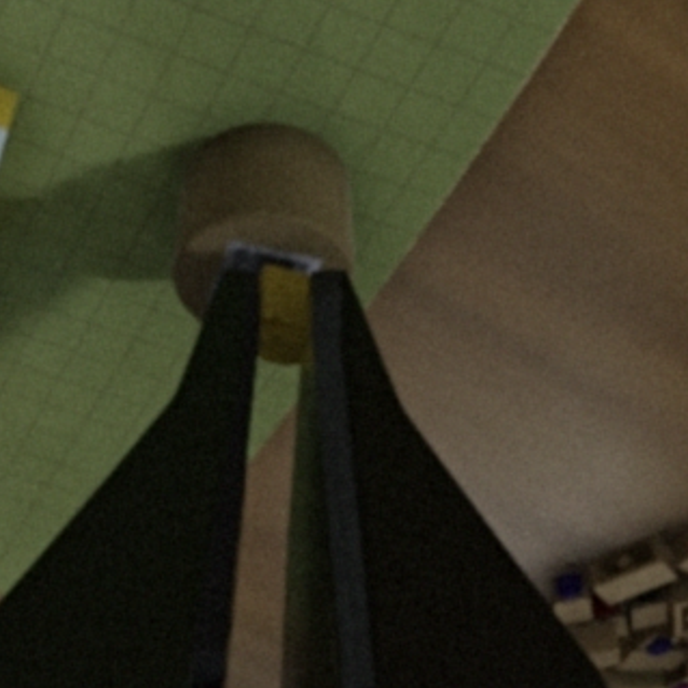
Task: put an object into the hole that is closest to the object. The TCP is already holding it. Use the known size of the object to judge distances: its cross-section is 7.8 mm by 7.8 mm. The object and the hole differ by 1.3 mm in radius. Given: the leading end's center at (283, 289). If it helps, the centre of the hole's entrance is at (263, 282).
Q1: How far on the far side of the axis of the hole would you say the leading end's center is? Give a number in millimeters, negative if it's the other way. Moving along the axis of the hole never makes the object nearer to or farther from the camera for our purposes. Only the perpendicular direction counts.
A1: -0.7
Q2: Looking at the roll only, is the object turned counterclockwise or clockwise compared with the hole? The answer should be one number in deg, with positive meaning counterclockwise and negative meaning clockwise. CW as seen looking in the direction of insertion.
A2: -3
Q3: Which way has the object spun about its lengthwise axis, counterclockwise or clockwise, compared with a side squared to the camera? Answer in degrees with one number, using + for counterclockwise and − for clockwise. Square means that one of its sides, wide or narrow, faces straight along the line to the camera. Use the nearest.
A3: -19
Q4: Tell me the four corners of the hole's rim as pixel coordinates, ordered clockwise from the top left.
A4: (237, 248), (310, 264), (288, 314), (216, 298)
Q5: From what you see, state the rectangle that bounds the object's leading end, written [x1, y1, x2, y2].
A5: [246, 263, 321, 315]
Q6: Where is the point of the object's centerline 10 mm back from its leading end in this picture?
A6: (282, 343)
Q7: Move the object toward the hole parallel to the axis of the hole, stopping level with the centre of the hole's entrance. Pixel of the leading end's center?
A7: (283, 278)
